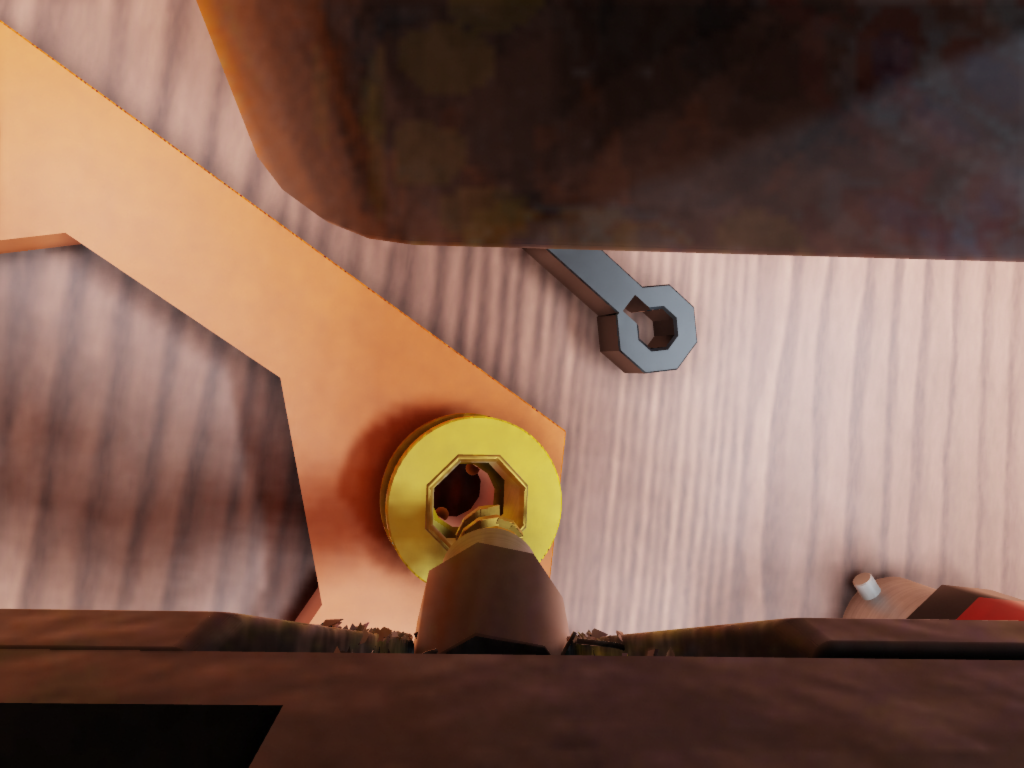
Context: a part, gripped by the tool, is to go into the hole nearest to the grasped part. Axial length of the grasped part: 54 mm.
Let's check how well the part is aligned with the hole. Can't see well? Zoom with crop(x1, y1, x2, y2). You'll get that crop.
crop(330, 400, 640, 710)
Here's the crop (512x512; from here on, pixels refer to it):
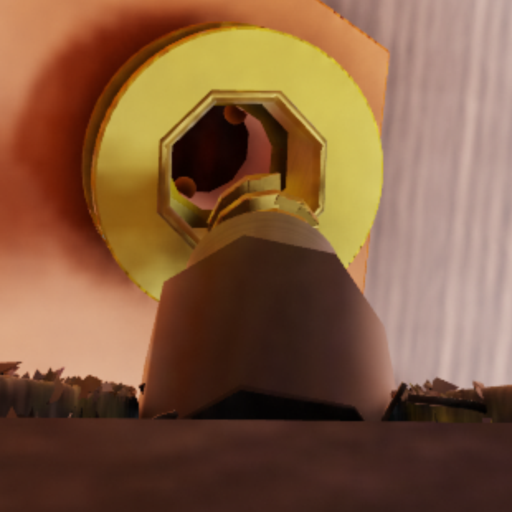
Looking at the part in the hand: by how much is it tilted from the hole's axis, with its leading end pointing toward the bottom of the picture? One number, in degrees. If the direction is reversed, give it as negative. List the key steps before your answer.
Leading end at (263, 220)
30 mm back along its center line: (264, 357)
If it were straight, that would be at (345, 287)
The difference has a component of 68.9 px toward the bottom of the picture
At about 11.07 px/mm, that's 68.9 / 11.07 = 6.2 mm
Its back end leans asin(6.2 / 30) = 12° that way, so its leading end points toward the top of the picture
=> -12
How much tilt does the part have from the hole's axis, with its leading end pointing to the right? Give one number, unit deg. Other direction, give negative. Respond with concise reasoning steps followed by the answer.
Leading end at (263, 220)
30 mm back along its center line: (264, 357)
If it were straight, that would be at (345, 287)
The difference has a component of 76.7 px to the left
At about 10.75 px/mm, that's 76.7 / 10.75 = 7.1 mm
Its back end leans asin(7.1 / 30) = 14° that way, so its leading end points to the right
=> 14
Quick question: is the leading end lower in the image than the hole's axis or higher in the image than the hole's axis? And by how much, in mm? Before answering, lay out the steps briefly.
Leading end at (263, 220), hole at (243, 176)
Gap along the axis ≈ 4.2 mm
Pushed straight in, it lands at (254, 213)
Its miss has a component of 37.4 px toward the bottom of the picture
Scale that way ≈ 8.74 px/mm
Offset = 37.4 / 8.74 = 4.3 mm
=> 4.3 mm lower
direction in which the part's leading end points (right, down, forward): [-0.03, -0.23, 0.97]
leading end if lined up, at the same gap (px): (252, 182)
